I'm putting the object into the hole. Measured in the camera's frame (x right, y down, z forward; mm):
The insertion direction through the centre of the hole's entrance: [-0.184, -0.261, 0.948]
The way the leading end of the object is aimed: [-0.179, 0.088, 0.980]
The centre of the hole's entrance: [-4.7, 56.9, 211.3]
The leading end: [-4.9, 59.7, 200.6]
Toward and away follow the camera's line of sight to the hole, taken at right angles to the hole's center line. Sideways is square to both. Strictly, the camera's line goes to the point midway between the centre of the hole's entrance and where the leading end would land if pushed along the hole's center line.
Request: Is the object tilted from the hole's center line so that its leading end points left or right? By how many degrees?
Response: left, 5°
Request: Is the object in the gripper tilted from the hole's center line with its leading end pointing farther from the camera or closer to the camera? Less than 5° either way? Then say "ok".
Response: farther
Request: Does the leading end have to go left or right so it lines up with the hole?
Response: right
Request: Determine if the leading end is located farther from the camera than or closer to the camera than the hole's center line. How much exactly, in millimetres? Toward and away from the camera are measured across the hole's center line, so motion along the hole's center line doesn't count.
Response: closer, 0.7 mm
